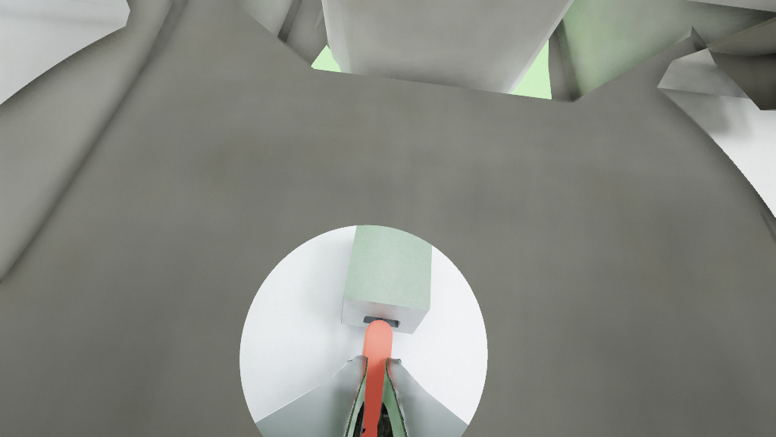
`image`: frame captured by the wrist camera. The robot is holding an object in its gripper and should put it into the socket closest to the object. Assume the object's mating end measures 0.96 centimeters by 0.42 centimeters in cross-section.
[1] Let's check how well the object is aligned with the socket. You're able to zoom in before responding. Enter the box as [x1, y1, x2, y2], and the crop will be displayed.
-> [300, 270, 460, 430]
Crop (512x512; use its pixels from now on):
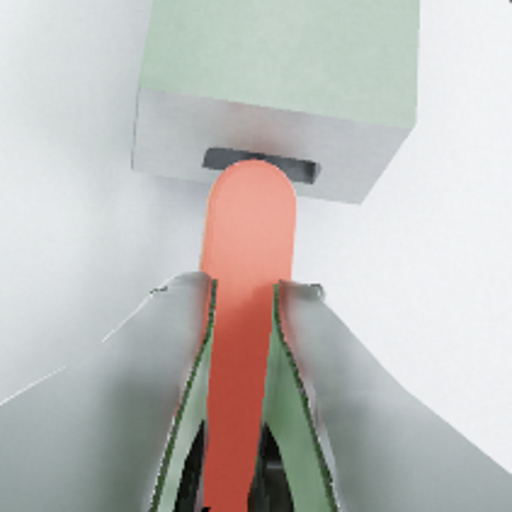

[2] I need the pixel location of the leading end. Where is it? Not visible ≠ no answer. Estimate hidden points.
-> [255, 161]

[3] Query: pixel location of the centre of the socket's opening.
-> [261, 165]

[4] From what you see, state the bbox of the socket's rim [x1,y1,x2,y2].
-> [201, 145, 324, 184]

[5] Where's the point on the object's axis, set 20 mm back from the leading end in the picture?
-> [237, 367]

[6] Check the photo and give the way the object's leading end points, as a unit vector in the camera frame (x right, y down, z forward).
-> [0.08, -0.90, 0.42]

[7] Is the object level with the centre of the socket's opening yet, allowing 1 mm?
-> Yes

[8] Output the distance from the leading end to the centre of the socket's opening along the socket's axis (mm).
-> 0.7

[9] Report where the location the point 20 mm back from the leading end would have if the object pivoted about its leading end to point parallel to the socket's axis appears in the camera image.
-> [231, 363]

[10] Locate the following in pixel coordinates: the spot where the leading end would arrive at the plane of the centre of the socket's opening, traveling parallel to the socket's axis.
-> [256, 154]

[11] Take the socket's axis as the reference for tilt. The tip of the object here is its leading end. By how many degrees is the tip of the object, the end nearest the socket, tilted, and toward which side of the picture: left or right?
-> 1.7° to the left

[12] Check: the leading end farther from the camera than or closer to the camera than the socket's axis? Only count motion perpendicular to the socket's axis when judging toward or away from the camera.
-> Closer

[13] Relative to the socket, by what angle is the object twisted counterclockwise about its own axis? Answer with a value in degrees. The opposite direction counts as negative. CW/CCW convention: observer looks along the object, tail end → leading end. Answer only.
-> -1.3

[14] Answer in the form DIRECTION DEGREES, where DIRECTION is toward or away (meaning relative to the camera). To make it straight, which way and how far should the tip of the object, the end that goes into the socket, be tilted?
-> away 10.8

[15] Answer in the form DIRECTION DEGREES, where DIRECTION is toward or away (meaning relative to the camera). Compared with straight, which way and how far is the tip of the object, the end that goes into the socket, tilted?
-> toward 10.8

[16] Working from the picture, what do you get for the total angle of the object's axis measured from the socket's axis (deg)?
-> 10.9
